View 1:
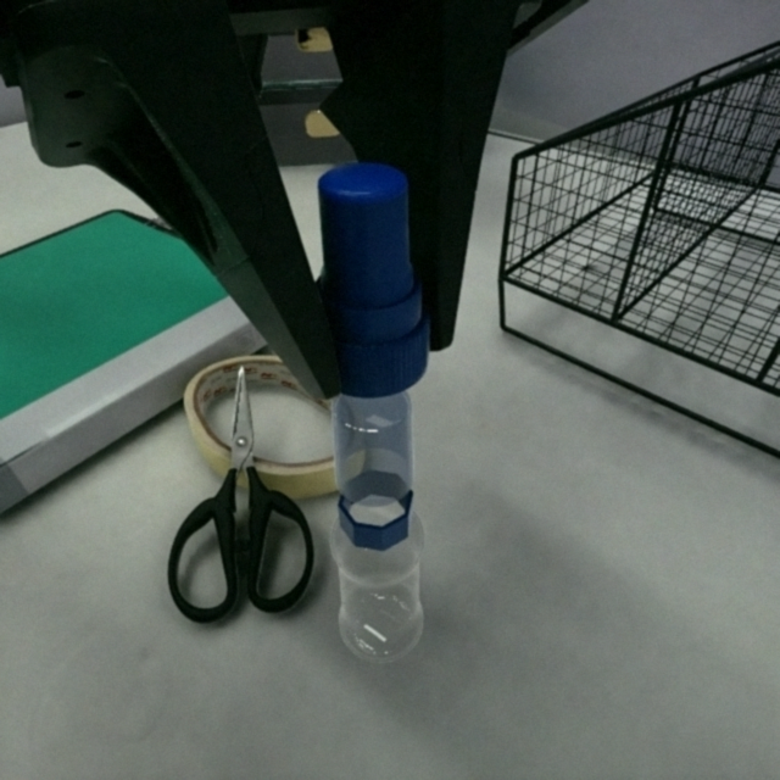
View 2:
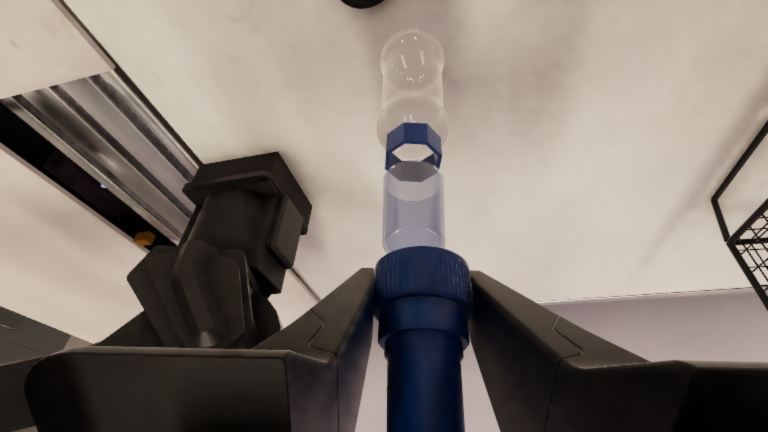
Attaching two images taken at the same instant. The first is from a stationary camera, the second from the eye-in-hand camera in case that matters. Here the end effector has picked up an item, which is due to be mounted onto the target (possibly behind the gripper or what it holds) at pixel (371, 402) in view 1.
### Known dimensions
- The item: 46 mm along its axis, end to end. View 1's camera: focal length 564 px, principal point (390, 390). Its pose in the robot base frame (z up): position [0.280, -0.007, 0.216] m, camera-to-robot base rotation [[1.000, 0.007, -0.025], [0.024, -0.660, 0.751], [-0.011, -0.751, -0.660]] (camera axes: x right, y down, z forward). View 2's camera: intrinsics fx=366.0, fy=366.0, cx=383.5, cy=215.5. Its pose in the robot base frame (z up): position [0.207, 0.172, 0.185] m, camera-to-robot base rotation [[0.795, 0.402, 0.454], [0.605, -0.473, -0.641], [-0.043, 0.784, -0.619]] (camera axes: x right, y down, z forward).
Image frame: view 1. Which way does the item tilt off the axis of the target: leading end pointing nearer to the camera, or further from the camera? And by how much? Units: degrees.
1° nearer
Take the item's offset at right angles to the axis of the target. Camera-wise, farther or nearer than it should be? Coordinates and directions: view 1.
Farther
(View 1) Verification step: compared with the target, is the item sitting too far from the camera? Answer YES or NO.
YES
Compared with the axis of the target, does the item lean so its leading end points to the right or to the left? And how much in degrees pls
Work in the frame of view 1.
0°
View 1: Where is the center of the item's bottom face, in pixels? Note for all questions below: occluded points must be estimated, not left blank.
(371, 361)
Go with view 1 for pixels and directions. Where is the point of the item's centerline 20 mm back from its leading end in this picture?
(367, 290)
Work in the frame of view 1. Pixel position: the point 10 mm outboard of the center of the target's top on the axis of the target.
(370, 372)
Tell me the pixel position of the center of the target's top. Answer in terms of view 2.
(413, 246)
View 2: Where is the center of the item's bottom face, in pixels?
(421, 271)
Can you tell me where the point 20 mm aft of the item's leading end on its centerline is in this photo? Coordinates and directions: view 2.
(423, 337)
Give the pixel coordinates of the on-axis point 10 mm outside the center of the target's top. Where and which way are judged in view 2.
(413, 273)
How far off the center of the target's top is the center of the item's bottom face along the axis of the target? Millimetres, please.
10.6 mm
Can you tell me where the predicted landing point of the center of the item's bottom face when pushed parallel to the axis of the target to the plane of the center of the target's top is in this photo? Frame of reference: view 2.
(420, 242)
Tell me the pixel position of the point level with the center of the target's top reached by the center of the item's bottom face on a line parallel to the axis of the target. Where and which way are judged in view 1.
(372, 393)
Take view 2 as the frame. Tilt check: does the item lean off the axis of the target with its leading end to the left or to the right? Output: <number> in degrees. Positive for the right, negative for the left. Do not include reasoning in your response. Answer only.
0
